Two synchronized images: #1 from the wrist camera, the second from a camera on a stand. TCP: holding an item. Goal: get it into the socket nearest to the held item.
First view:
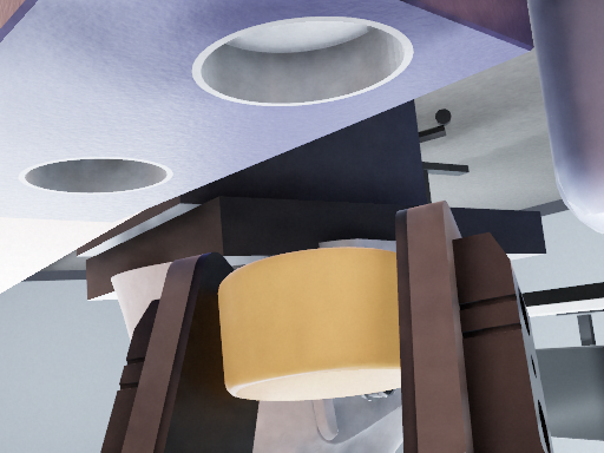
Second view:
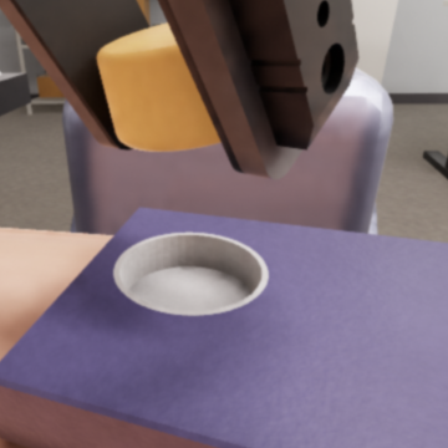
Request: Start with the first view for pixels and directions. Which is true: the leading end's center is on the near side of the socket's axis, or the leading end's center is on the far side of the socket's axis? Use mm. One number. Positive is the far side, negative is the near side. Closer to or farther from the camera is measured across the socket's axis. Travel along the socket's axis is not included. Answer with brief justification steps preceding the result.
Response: The first view: leading end at (319, 278), socket at (302, 68)
The second view: leading end at (195, 120), socket at (189, 267)
Let g be the gap along the axis, d the offset away from the first view's camera, and s the offset to the right in the first view
s ≈ -0.6 mm
In the first view it looks 31.4 mm out along the axis: 0.93 g + 0.38 d = 31.4
In the second view it looks 0.8 mm across the axis (right is positive): 0.88 d - 0.47 s = 0.8
Solving: g = 33.5 mm, d = 0.6 mm
Answer: 0.6
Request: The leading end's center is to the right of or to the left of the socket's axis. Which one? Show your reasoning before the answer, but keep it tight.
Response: Leading end at (319, 278), socket at (302, 68)
Gap along the axis ≈ 33.7 mm
Pushed straight in, it lands at (299, 69)
Its miss has a component of 3.9 px left
Scale that way ≈ 6.24 px/mm
Offset = 3.9 / 6.24 = 0.6 mm
Answer: Left
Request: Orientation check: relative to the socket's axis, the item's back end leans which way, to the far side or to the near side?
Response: Near side
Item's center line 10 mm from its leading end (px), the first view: (326, 343)
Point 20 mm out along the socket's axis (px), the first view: (314, 189)
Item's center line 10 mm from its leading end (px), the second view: (186, 67)
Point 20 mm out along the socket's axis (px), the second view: (190, 186)
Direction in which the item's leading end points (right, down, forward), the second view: [0.22, 0.83, 0.52]
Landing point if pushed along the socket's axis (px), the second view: (193, 268)
